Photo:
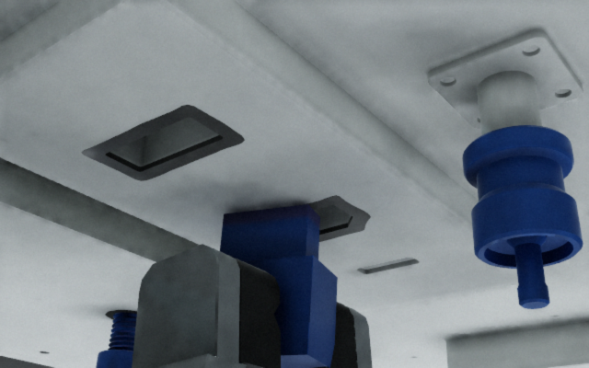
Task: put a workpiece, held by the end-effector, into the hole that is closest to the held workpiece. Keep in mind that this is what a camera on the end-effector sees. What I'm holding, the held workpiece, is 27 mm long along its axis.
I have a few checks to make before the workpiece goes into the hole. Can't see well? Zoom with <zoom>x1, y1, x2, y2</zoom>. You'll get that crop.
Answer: <zoom>130, 78, 420, 368</zoom>
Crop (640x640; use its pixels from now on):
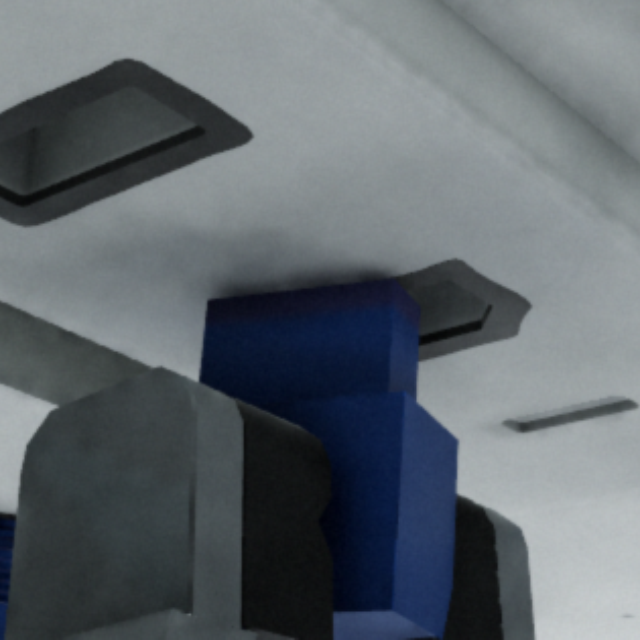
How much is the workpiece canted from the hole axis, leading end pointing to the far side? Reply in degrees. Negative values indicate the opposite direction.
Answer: -2
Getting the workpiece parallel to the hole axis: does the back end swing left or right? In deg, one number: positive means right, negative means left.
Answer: 1
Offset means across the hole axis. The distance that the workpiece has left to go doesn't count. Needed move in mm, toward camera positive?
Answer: -4.3 mm
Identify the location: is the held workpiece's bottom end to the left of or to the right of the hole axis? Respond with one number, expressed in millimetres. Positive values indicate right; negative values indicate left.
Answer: -6.6
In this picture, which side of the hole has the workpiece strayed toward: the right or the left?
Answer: It has strayed toward the left.
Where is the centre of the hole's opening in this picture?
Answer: (394, 324)
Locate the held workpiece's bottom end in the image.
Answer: (318, 307)
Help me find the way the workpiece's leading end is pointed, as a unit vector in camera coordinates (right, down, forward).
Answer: [0.06, -0.90, 0.43]
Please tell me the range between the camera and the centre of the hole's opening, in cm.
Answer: 13.2 cm
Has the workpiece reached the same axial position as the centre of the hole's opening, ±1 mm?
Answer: yes
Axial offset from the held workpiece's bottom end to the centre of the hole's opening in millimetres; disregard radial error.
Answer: 0.6 mm
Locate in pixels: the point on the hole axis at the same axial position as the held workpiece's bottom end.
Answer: (394, 330)
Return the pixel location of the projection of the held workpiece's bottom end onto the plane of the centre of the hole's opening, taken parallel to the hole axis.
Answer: (318, 301)
